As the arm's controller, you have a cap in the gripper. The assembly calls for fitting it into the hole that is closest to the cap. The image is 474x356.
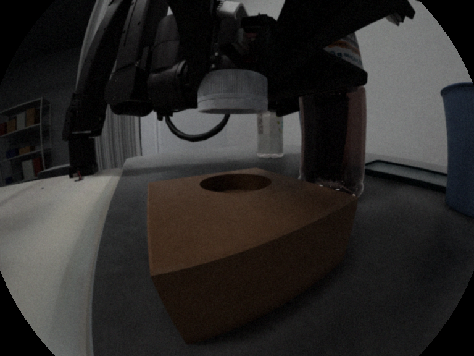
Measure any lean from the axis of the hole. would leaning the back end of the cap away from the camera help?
yes

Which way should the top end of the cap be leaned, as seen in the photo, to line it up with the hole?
Left
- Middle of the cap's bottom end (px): (232, 111)
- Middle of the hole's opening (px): (235, 181)
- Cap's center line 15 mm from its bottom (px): (232, 78)
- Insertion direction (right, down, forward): [0.03, 0.97, 0.24]
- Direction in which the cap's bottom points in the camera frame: [-0.01, 0.96, 0.29]
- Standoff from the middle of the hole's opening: 31 mm
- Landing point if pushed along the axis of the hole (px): (235, 181)
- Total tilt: 4°
